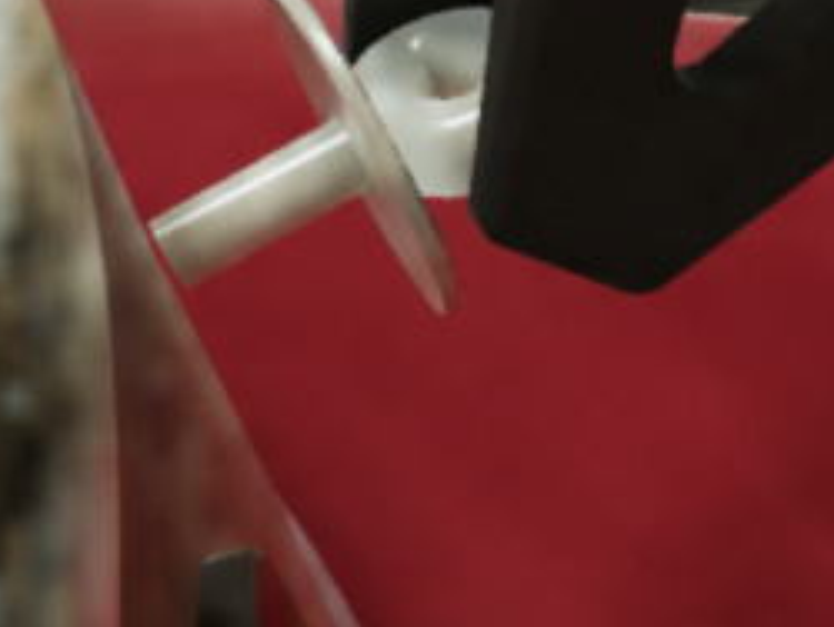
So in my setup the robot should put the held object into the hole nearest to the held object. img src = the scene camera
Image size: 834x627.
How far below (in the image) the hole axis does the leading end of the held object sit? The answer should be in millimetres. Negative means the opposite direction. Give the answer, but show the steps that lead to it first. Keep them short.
Leading end at [167, 256], hole at [175, 306]
Gap along the axis ≈ 1.0 mm
Pushed straight in, it lands at [155, 261]
Its miss has a component of 49.3 px up in the image
Scale that way ≈ 14.15 px/mm
Offset = 49.3 / 14.15 = 3.5 mm
Answer: -3.5
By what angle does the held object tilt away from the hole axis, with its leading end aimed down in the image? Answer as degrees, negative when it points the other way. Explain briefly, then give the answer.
Leading end at [167, 256]
20 mm back along its center line: [411, 120]
If it were straight, that would be at [419, 141]
The difference has a component of 21.9 px up in the image
At about 13.91 px/mm, that's 21.9 / 13.91 = 1.6 mm
Its rear end leans asin(1.6 / 20) = 5° that way, so its leading end points down in the image
Answer: 5
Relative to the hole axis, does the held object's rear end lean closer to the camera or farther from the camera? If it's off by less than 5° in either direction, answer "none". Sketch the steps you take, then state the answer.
Leading end at [167, 256]
20 mm back along its center line: [411, 120]
If it were straight, that would be at [419, 141]
The difference has a component of 2.4 px closer to the camera
At about 2.44 px/mm, that's 2.4 / 2.44 = 1.0 mm
Its rear end leans asin(1.0 / 20) = 3° that way, so its leading end points farther from the camera
Answer: none
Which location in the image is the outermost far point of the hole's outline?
[175, 305]
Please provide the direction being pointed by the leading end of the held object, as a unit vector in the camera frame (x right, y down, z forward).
[-0.87, 0.48, -0.02]
